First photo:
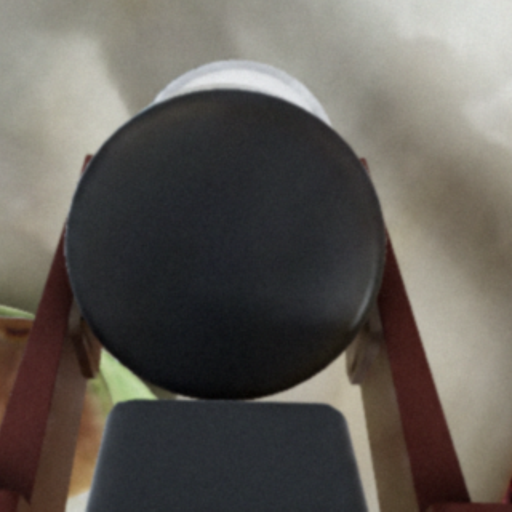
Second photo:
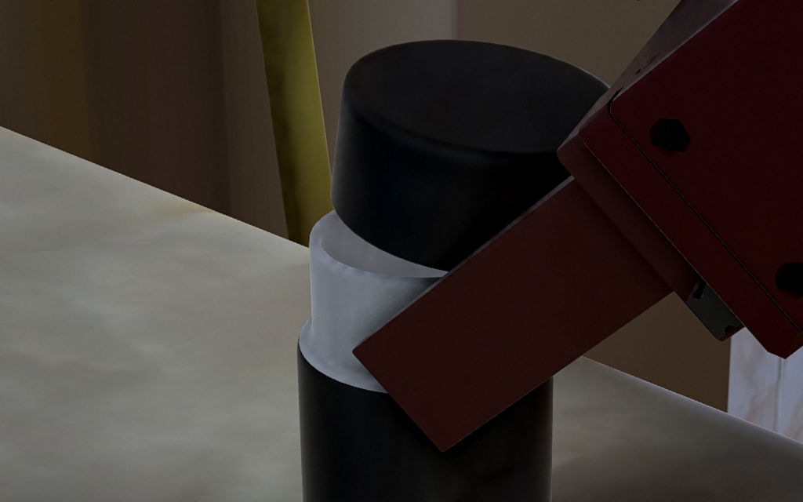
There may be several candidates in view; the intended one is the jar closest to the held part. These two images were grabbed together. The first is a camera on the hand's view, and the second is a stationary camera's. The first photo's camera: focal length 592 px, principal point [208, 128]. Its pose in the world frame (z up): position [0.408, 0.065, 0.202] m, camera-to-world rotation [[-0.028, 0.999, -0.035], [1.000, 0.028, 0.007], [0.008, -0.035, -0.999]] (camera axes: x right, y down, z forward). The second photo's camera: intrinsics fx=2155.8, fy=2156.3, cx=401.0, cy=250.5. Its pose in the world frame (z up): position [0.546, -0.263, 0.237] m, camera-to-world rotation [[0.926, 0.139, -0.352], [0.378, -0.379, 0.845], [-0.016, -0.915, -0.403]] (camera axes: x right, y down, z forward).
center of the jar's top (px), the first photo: [236, 161]
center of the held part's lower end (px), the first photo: [223, 214]
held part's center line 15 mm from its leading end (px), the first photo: [224, 237]
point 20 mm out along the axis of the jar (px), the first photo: [243, 163]
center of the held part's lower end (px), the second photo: [469, 209]
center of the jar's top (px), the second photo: [423, 233]
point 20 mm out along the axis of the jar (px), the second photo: [422, 130]
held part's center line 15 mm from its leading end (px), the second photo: [481, 133]
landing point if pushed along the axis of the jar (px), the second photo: [470, 246]
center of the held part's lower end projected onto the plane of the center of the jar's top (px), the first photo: [222, 210]
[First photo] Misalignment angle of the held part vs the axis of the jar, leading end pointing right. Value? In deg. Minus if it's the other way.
1.3
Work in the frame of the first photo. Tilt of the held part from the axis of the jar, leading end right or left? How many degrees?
1.3 degrees right
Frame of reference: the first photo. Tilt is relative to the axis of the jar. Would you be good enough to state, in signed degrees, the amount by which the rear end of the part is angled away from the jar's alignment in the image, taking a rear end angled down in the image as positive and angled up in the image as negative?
+8.6°
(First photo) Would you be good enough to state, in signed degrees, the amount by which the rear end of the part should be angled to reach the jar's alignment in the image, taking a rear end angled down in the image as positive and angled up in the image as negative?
-8.6°
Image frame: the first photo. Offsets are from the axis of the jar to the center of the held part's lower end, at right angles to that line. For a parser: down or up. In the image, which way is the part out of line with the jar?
down
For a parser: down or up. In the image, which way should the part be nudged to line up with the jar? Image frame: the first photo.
up
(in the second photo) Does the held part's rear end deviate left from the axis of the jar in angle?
no
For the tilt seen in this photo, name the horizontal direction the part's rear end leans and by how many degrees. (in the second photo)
Right, 7.7°
